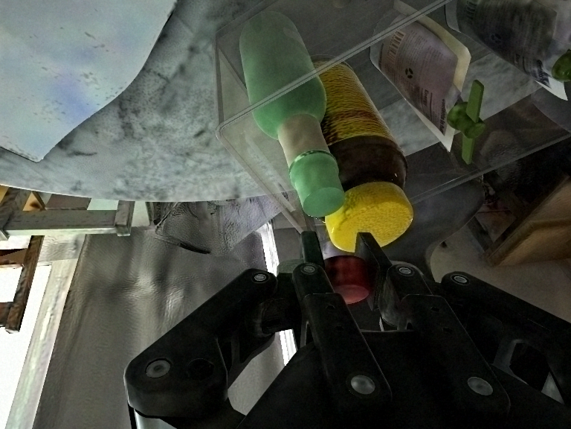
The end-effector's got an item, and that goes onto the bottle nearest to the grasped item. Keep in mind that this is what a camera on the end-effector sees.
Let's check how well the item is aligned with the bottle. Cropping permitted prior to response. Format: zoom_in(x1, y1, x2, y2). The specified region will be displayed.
zoom_in(240, 140, 410, 310)
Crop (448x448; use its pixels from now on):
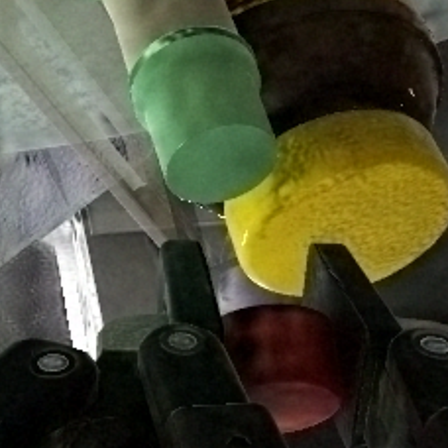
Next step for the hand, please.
Tilt the item's rear end 9° right, pivoting on its leading end. Shift the item 2.7 mm right and 11.5 mm closer to the camera. Then guide it straight on.
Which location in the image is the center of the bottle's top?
(222, 165)
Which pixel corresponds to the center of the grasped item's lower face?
(264, 336)
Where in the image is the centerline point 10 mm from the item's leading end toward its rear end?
(271, 390)
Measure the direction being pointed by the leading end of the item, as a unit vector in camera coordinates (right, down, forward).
[-0.03, -0.80, 0.60]
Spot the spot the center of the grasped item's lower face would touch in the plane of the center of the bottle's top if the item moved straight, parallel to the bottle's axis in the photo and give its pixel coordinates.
(220, 206)
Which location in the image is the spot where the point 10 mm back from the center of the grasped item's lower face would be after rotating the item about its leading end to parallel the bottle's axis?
(280, 388)
